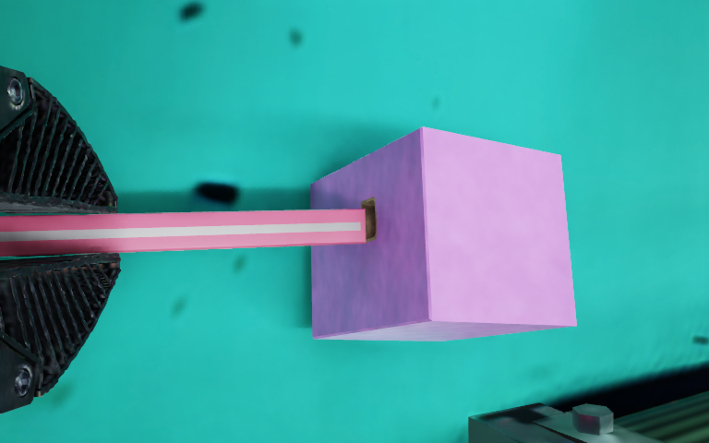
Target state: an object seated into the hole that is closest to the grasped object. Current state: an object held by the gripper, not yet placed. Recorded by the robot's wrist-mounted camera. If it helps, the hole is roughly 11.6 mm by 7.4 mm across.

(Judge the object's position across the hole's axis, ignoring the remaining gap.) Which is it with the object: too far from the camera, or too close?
Too close to the camera, 4.8 mm.
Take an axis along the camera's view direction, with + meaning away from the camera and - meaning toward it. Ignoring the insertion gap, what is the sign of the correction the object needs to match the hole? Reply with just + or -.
+
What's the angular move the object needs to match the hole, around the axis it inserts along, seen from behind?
11 degrees counterclockwise
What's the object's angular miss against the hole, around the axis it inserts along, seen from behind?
11 degrees clockwise
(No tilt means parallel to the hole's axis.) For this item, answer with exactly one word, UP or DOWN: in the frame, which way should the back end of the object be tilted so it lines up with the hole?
UP
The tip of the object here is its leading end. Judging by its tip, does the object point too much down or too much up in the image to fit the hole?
up
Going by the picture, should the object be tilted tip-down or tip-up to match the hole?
tip-down
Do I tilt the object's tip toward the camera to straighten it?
No.
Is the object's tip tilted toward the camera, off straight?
Yes.
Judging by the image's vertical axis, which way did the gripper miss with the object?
Down
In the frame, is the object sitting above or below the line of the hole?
Below
